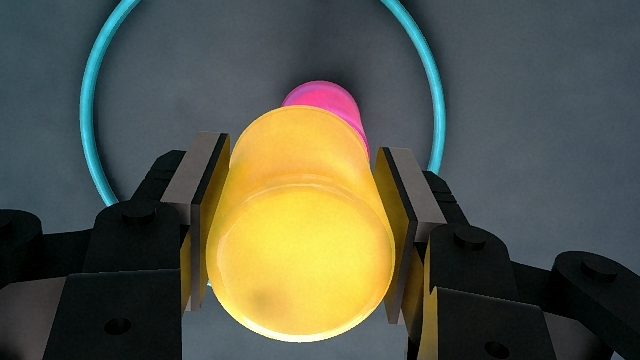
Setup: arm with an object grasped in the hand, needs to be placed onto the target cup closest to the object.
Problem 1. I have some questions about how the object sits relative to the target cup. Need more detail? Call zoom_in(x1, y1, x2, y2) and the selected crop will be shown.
zoom_in(150, 20, 440, 310)
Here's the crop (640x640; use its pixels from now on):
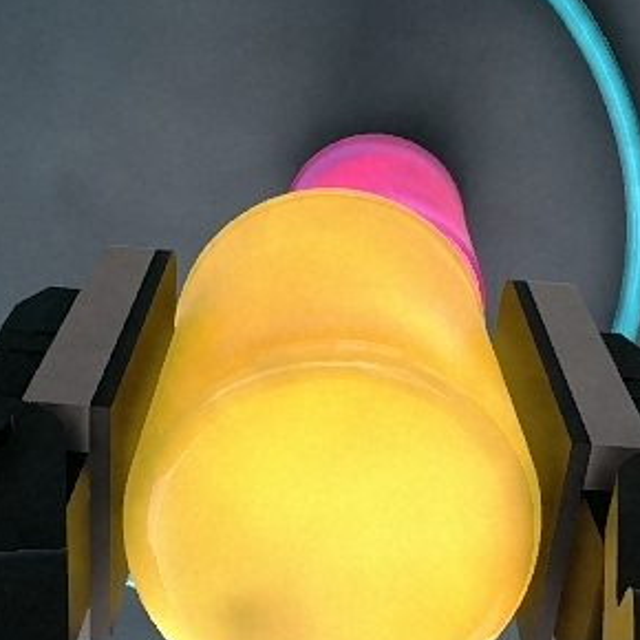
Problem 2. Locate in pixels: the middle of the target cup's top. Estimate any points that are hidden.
(386, 309)
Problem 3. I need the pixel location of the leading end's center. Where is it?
(330, 340)
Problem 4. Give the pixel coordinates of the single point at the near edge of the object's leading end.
(317, 187)
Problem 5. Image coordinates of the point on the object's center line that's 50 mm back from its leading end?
(333, 536)
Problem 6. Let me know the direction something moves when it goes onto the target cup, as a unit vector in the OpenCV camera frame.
[-0.03, -0.32, 0.95]
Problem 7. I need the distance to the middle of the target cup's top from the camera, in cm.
16.7 cm
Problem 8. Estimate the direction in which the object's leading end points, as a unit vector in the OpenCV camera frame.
[-0.04, -0.33, 0.94]
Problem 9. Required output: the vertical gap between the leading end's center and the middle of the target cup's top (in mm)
23 mm
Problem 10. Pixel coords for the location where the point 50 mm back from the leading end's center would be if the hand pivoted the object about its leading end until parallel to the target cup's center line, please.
(330, 533)
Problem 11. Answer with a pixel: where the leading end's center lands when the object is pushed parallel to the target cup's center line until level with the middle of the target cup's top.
(330, 287)
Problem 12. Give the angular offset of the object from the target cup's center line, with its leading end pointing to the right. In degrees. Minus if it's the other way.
0
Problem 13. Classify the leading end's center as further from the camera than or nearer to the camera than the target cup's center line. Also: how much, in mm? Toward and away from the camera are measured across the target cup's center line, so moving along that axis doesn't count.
Nearer, 4 mm
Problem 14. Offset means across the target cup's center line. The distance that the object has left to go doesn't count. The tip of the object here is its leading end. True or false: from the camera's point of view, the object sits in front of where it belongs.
True
